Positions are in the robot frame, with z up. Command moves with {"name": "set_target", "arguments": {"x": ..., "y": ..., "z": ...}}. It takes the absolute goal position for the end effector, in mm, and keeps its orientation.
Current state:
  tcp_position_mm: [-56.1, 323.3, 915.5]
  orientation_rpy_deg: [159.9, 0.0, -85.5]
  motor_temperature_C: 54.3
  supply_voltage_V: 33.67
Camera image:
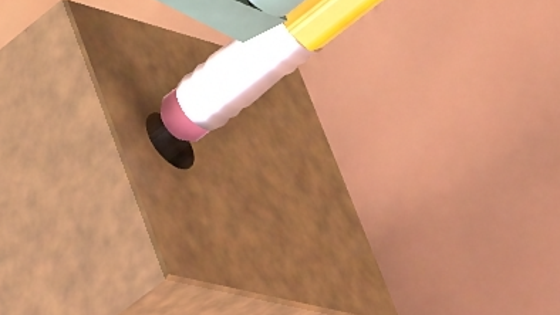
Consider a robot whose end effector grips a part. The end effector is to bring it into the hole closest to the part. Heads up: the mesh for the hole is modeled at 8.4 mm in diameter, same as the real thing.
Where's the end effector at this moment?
[-56.1, 323.3, 915.5]
